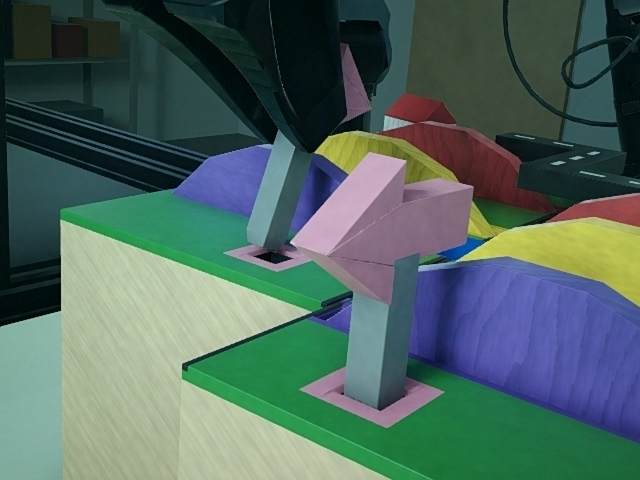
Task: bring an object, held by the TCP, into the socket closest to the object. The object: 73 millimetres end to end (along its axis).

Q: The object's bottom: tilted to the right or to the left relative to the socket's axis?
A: Left
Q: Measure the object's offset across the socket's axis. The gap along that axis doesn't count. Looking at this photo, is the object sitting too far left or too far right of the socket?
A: It's sitting too far left.
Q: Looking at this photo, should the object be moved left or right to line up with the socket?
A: It should be moved right.
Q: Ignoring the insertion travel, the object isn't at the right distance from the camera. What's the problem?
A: It's too far from the camera.
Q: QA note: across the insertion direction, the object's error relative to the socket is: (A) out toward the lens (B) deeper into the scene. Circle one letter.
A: B
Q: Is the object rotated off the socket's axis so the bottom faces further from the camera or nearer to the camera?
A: Nearer
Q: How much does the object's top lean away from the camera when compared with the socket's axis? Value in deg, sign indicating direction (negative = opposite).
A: 13
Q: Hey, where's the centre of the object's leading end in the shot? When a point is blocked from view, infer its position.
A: (262, 246)
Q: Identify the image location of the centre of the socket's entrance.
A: (273, 254)
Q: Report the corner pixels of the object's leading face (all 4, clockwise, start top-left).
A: (245, 241), (262, 245), (279, 252), (262, 248)
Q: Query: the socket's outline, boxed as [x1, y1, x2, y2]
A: [246, 246, 299, 263]
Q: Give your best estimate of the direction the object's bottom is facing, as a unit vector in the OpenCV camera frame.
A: [-0.31, 0.95, 0.05]
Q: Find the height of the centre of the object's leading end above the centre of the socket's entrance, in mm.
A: 1.7
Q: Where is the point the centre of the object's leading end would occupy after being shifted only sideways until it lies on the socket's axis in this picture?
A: (273, 250)
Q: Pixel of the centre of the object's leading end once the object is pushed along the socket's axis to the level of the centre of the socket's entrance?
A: (262, 251)
